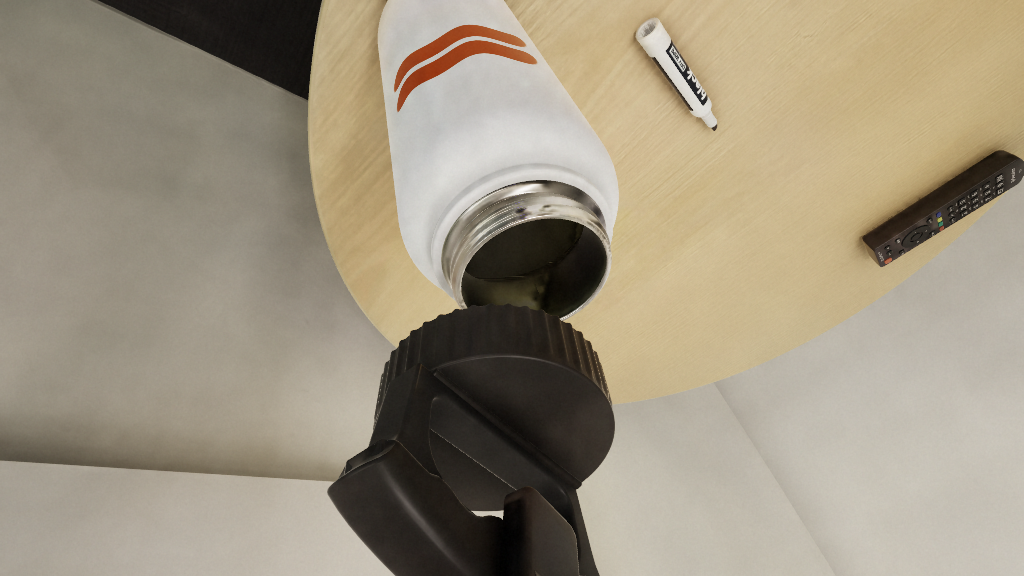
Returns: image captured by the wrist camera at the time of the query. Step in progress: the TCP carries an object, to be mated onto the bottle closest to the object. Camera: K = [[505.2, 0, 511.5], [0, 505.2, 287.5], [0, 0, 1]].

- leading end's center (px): (493, 390)
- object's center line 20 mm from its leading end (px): (495, 443)
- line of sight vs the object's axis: 47°
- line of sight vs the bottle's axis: 47°
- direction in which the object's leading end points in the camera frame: [-0.07, -0.57, 0.82]
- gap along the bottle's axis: 36 mm
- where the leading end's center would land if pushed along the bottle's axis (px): (473, 307)
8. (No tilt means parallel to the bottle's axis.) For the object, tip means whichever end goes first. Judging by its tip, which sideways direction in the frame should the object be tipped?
Left
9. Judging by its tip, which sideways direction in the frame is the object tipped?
Right
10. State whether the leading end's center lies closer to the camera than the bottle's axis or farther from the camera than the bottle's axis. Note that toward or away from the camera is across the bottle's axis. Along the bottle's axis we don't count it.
farther
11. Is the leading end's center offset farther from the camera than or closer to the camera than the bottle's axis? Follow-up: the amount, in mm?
4 mm farther
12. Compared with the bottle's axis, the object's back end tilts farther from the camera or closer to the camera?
closer
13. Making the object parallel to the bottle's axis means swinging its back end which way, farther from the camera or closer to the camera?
farther
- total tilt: 14°
